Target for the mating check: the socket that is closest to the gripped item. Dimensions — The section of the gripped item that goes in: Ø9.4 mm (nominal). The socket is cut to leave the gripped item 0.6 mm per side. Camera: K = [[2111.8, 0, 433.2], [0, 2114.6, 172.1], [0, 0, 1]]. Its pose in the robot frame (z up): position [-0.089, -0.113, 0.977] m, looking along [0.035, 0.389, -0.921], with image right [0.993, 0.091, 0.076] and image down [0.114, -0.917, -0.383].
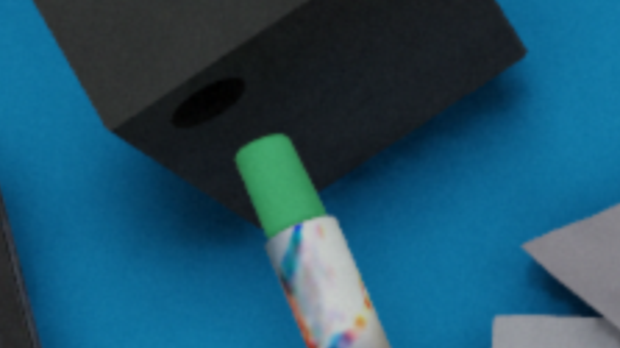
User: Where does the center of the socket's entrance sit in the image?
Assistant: (208, 103)
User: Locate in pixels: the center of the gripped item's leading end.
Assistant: (260, 144)
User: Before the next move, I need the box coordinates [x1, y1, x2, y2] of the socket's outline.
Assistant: [171, 77, 245, 128]
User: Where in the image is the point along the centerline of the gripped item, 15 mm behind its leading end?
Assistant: (306, 254)
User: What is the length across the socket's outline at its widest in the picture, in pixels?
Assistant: 85
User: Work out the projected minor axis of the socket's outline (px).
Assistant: 32
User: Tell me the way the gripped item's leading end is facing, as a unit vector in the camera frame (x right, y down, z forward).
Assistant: [-0.39, -0.90, 0.21]
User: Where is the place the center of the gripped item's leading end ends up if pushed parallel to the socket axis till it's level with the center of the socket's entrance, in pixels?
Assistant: (225, 85)
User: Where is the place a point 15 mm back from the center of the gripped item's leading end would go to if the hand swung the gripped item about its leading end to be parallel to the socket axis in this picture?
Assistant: (319, 244)
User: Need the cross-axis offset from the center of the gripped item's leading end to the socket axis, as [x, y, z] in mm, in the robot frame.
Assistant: [-2.0, -1.4, -2.7]
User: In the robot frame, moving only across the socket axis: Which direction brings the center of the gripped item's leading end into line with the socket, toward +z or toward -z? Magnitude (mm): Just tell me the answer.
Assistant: 3 mm -z
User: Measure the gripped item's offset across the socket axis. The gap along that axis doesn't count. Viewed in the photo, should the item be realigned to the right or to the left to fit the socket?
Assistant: Left
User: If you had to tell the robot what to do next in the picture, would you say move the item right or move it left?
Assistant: I'd say move it left.
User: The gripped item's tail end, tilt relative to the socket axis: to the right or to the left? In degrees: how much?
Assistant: 8° left
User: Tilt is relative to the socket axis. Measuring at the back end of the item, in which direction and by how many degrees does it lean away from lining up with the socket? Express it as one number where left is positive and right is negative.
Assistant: +8°
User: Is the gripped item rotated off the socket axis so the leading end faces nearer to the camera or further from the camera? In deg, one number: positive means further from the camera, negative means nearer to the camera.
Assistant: -5
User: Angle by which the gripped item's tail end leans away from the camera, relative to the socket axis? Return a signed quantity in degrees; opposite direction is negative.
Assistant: 5
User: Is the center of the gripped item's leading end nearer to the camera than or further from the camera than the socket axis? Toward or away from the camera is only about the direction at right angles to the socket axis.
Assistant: nearer
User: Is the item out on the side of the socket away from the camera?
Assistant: No
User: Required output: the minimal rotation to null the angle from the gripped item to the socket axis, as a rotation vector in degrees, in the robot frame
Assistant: [-6, -4, 7]
